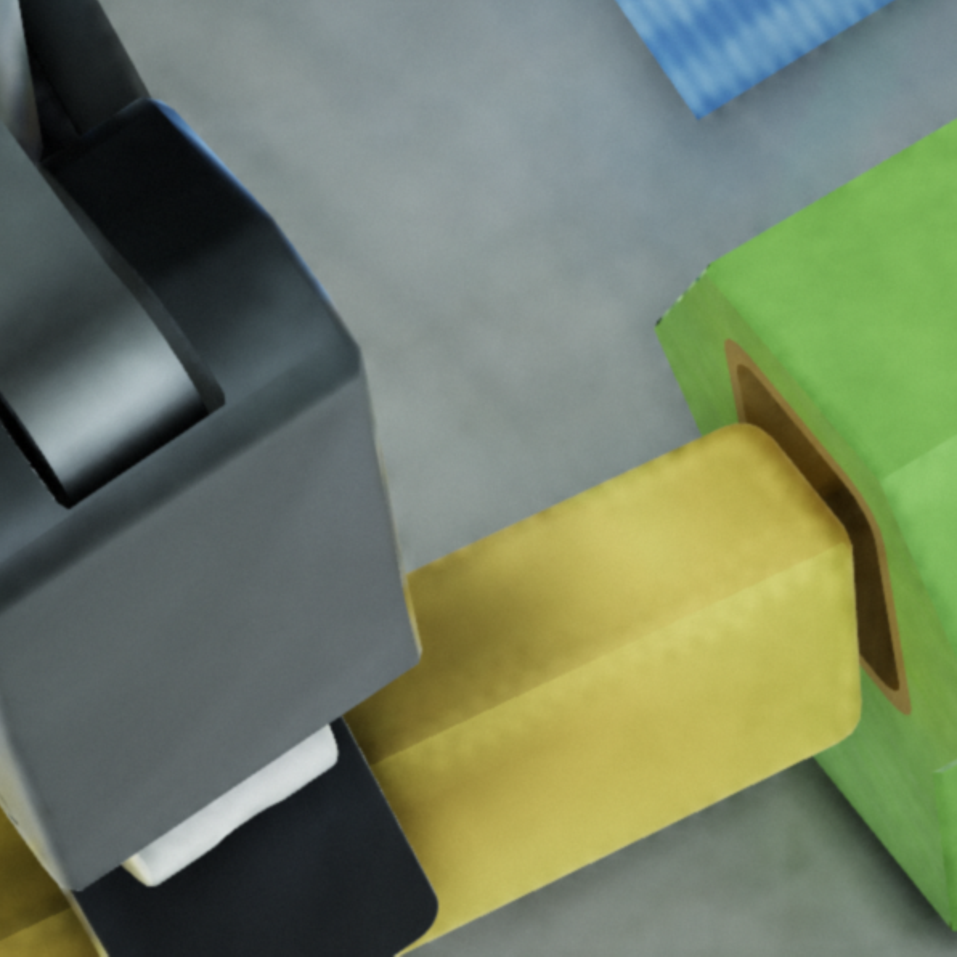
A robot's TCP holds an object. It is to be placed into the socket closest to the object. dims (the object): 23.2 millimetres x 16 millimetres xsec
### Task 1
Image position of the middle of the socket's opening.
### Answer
[818, 529]
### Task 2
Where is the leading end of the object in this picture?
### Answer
[816, 569]
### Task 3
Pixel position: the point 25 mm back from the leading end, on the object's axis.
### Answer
[518, 710]
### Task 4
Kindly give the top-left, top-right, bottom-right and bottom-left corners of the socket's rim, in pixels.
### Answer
[732, 347], [871, 515], [902, 706], [769, 542]
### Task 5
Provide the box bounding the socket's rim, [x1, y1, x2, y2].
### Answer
[732, 347, 902, 706]
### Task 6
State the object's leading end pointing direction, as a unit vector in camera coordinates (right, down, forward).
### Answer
[0.86, -0.40, 0.32]
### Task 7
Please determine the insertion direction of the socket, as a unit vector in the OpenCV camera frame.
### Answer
[0.83, -0.49, 0.25]
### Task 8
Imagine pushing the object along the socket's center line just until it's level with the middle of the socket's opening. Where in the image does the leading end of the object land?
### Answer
[830, 560]
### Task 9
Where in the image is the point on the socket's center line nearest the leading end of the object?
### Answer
[804, 537]
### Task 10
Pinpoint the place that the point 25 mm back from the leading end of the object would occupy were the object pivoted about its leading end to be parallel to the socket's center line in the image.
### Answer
[528, 743]
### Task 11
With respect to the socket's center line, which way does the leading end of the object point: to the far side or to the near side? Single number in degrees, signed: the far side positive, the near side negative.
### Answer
5
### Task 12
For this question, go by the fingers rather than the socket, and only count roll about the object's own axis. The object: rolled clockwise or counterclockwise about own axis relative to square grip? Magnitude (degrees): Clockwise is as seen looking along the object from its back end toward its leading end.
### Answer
clockwise, 11 deg
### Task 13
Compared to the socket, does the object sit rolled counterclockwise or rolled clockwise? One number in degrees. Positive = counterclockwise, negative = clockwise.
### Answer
5
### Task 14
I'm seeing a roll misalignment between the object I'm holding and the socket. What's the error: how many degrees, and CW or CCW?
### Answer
5° CCW
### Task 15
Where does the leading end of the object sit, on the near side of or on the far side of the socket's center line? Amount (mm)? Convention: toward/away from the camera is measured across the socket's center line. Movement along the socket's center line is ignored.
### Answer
far side, 1.9 mm
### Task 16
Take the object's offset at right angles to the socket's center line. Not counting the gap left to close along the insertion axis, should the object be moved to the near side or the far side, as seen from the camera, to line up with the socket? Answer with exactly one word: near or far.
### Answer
near
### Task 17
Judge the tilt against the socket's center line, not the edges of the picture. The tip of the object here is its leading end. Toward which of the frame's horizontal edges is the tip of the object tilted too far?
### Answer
Toward the bottom edge
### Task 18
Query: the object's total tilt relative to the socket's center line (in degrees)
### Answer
7 deg
